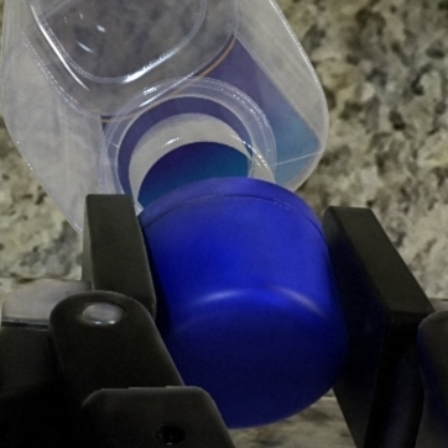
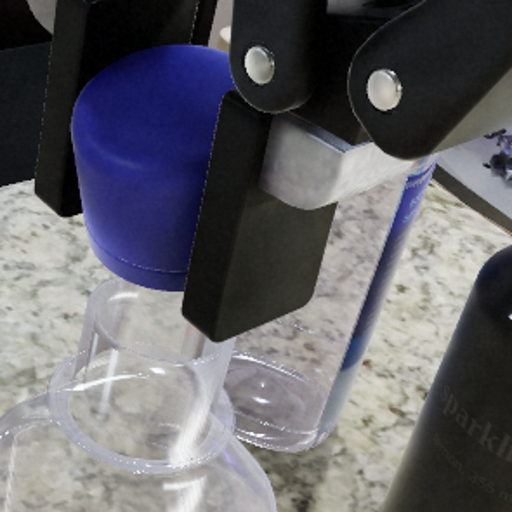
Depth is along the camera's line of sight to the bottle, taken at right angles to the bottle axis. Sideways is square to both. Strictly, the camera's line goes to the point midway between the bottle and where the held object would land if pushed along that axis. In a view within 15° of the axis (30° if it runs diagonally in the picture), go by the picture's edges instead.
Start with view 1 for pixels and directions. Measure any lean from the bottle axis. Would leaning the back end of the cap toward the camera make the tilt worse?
No
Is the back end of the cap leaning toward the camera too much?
No
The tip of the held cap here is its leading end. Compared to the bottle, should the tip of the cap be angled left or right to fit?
Left.
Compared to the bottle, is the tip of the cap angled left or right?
Right.
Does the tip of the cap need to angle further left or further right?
Further left
